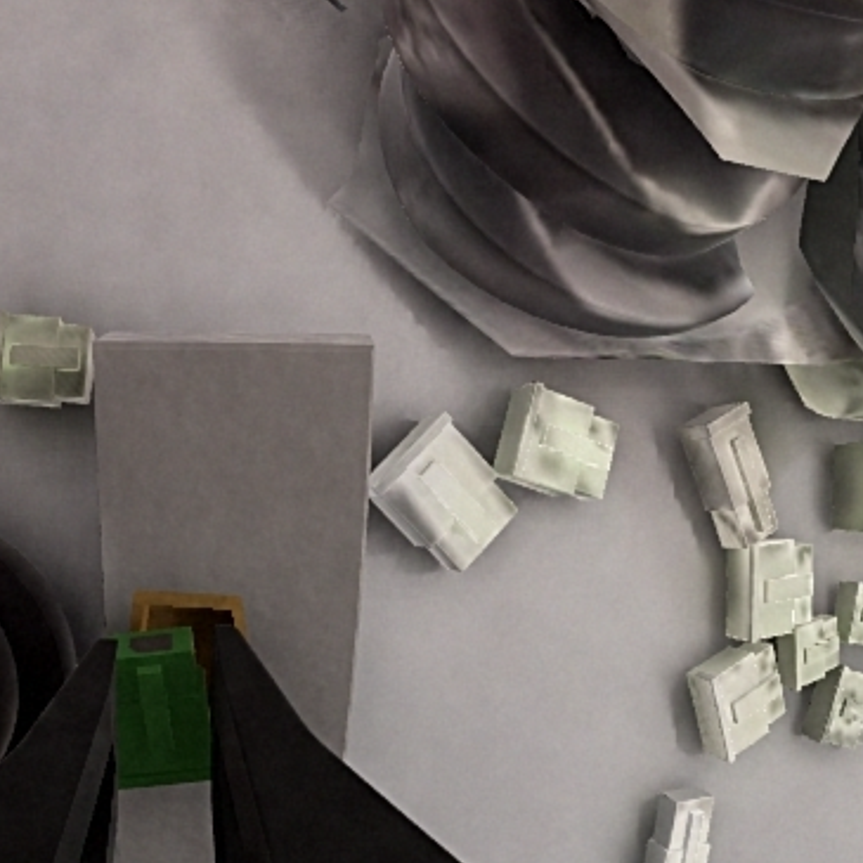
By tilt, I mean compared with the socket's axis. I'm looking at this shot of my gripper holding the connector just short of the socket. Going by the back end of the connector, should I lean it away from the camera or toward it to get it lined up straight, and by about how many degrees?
Away from the camera, 4°
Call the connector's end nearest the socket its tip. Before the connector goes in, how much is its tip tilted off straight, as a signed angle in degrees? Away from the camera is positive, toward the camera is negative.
+4°
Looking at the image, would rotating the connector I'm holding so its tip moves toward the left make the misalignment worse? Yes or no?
Yes
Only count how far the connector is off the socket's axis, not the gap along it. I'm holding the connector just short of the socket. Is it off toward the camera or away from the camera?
It's off away from the camera.
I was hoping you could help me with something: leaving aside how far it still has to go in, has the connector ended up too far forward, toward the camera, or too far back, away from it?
back
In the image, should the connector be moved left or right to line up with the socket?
Right
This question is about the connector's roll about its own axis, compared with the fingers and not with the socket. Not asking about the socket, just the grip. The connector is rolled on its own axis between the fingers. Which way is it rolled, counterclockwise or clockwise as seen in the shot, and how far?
Counterclockwise, 8°
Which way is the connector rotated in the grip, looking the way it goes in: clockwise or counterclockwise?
counterclockwise
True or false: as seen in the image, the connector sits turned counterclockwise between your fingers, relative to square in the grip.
True
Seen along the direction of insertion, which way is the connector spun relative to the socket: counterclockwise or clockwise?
It's spun counterclockwise.
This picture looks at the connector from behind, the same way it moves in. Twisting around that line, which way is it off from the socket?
Counterclockwise.
